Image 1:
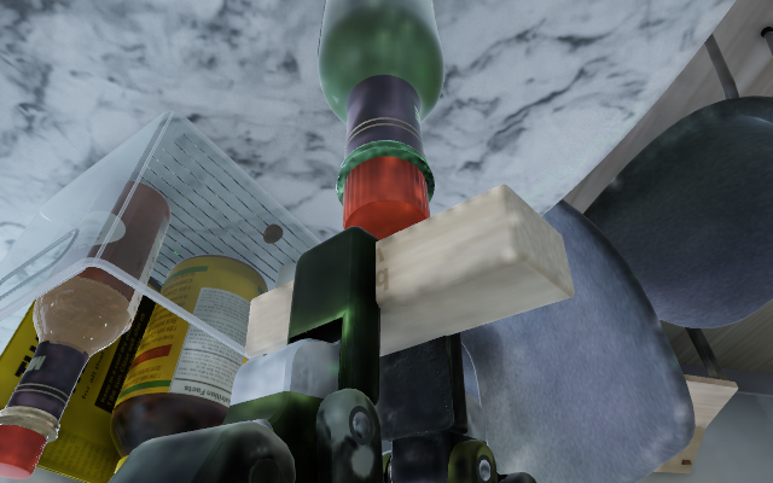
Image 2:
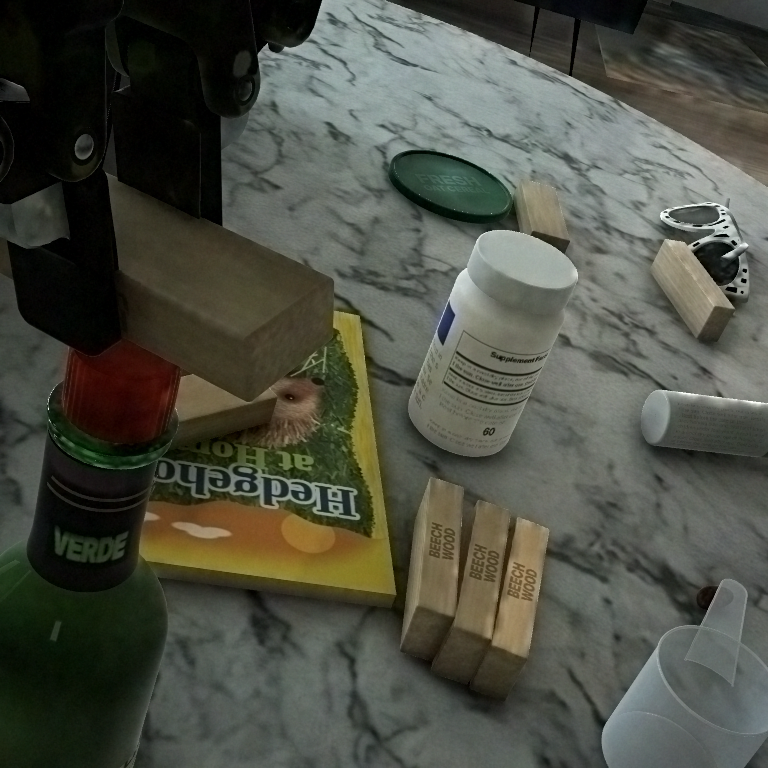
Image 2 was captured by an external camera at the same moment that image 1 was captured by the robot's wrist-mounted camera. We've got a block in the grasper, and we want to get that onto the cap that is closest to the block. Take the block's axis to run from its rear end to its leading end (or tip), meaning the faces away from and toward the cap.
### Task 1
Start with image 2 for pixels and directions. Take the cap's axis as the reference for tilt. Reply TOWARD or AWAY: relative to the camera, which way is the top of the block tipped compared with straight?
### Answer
TOWARD
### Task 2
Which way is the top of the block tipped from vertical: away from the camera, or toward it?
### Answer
toward
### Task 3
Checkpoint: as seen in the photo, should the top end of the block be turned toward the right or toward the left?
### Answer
right
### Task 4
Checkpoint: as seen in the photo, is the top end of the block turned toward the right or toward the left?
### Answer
left
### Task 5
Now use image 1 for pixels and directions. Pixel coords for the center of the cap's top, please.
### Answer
(386, 233)
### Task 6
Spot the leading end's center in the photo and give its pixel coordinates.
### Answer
(388, 267)
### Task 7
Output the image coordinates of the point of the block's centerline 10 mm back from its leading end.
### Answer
(390, 306)
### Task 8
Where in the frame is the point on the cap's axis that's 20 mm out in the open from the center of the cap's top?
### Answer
(388, 295)
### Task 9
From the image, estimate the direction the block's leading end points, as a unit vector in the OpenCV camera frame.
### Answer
[-0.02, -0.85, 0.52]
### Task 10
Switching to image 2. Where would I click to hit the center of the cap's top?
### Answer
(128, 344)
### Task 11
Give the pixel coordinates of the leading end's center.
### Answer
(140, 297)
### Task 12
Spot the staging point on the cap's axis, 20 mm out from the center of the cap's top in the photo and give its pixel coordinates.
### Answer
(145, 262)
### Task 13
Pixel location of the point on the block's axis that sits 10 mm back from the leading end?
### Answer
(137, 255)
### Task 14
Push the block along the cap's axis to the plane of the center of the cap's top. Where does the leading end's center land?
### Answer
(130, 346)
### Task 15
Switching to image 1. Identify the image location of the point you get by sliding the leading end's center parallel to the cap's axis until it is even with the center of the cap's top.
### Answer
(388, 232)
